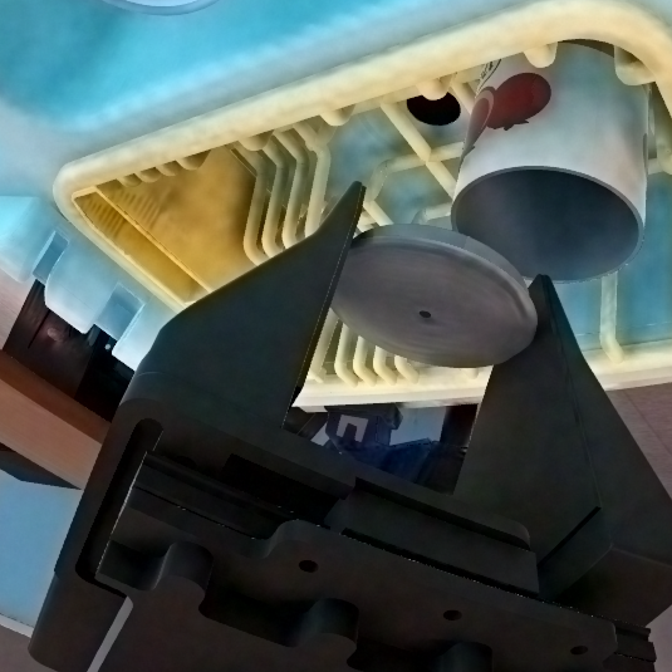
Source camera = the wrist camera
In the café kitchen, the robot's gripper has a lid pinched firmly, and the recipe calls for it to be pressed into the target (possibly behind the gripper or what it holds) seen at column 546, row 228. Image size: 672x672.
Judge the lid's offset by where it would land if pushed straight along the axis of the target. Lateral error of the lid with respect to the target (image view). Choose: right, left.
Left
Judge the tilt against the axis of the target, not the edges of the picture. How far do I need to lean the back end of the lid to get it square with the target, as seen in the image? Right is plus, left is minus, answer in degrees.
3°
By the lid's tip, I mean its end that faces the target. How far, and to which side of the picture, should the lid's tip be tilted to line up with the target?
3° to the left
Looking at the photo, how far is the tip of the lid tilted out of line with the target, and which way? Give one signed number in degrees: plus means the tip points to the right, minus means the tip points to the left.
3°
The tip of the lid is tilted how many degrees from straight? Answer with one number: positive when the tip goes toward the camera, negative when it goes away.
-2°
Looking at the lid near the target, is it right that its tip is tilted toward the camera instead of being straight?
No
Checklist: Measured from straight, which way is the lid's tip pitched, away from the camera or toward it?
The tip is pitched 2° away from the camera.
